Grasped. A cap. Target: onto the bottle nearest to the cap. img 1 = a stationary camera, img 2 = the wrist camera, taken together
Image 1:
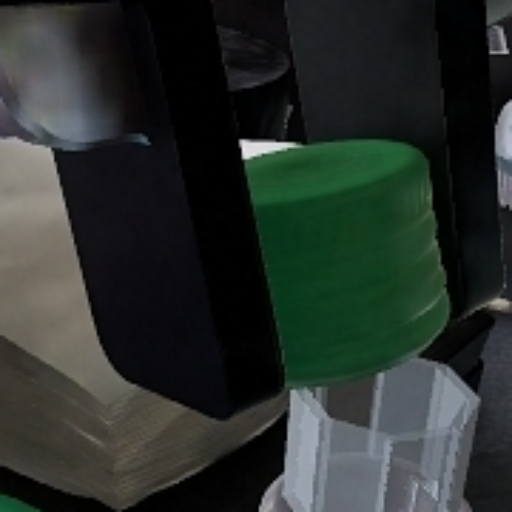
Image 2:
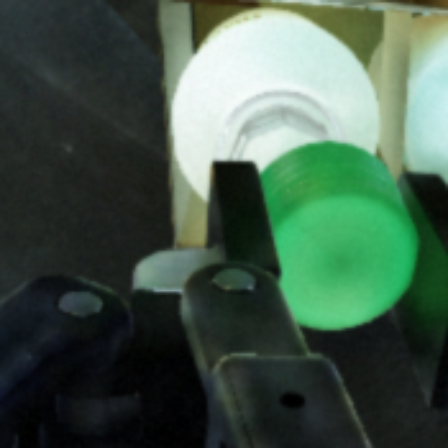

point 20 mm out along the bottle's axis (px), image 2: (290, 202)

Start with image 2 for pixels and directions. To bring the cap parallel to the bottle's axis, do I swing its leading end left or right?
right

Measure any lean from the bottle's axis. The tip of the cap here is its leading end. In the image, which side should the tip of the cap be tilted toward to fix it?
Right
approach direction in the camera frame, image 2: [0.09, -0.20, 0.98]
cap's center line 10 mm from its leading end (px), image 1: (312, 249)
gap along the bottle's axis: 6 mm
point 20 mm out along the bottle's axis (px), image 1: (409, 214)

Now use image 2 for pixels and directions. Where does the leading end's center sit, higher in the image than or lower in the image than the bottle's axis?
lower

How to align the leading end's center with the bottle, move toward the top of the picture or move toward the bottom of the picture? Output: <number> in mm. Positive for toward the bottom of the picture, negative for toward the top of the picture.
-4
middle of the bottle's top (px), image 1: (385, 392)
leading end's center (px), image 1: (328, 343)
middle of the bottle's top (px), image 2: (286, 177)
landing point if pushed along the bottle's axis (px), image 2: (318, 200)
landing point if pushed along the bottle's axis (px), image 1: (323, 393)

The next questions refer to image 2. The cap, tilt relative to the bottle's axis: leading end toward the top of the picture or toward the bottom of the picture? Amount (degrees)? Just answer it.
15 deg up

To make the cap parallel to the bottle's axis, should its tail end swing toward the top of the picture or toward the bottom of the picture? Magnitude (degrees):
15 deg up
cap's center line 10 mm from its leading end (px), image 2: (330, 237)
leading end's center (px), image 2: (321, 208)

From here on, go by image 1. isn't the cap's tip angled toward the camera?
yes

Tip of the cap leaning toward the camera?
Yes
